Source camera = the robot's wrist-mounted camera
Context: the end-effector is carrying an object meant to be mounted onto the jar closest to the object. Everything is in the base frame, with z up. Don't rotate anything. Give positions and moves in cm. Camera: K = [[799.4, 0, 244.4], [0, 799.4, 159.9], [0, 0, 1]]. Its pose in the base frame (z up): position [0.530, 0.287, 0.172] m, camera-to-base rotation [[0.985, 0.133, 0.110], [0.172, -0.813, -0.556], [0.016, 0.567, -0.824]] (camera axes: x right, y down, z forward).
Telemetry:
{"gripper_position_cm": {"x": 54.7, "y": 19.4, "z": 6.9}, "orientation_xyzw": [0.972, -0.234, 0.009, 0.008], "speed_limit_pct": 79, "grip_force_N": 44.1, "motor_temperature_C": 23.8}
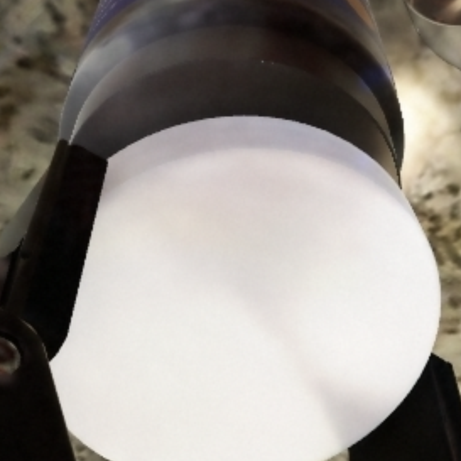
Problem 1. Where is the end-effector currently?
{"x": 54.7, "y": 19.4, "z": 6.9}
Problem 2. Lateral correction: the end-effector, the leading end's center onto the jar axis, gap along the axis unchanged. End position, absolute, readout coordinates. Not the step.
{"x": 54.5, "y": 20.5, "z": 6.9}
